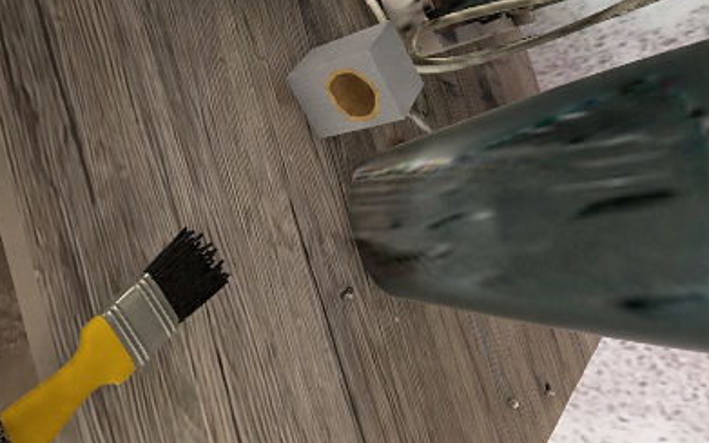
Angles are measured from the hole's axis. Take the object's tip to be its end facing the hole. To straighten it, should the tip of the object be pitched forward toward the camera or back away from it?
The tip should be pitched back away from the camera.
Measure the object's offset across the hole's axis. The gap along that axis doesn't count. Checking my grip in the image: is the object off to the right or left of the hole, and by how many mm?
Left, 11.0 mm
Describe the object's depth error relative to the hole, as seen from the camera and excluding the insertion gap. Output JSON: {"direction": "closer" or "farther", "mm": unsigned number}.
{"direction": "closer", "mm": 9.6}
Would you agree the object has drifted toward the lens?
Yes
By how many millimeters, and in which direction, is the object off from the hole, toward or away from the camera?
9.6 mm toward the camera
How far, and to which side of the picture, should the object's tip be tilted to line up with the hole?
7° to the left
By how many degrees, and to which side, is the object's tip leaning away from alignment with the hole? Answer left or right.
7 degrees, right
